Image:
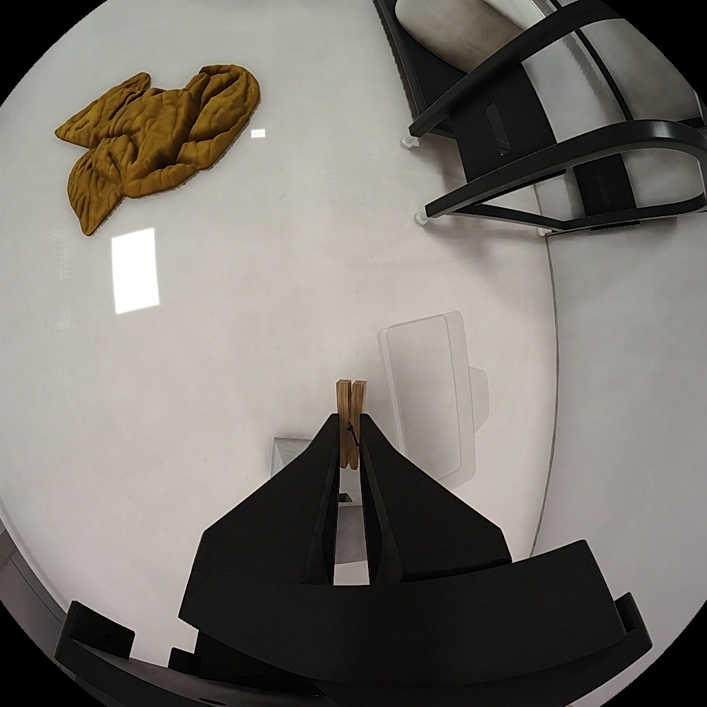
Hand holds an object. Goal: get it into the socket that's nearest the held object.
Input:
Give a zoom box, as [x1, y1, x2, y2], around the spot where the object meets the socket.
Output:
[260, 380, 430, 550]
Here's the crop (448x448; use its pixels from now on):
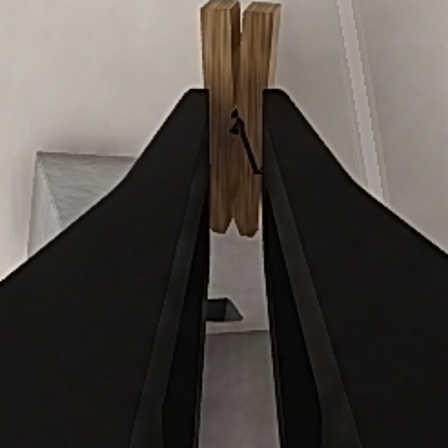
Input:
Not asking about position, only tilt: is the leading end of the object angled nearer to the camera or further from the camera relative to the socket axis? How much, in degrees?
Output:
7° further
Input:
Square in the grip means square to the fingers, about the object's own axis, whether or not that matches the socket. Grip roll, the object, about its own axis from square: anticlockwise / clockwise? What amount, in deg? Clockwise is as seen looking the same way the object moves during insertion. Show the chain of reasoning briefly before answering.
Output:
Across its leading end, its midline runs from [212, 222] to [261, 229]
Square in the fingers, that would run from [211, 225] to [262, 226]
So it's rolled about 13° clockwise
So: 13° clockwise
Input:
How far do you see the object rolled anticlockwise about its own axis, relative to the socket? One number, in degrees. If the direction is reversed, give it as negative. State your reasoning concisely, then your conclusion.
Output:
Across its leading end, its midline runs from [212, 222] to [261, 229]
Matched to the socket, that would run from [213, 229] to [260, 222]
So it's rolled about 33° clockwise
So: -33
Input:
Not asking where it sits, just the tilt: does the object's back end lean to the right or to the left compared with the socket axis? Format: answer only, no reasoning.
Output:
left
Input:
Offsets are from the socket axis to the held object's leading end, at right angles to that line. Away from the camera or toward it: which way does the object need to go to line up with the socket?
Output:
away
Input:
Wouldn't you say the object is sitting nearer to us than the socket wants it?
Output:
Yes
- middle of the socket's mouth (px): [209, 310]
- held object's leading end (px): [237, 226]
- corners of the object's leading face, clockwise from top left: [217, 213], [265, 219], [257, 238], [207, 232]
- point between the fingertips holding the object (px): [235, 120]
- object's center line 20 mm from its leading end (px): [239, 111]
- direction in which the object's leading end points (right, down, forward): [-0.02, 0.99, 0.14]
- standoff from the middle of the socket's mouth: 17.4 mm
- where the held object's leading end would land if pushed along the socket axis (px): [221, 316]
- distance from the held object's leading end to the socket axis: 2.6 mm
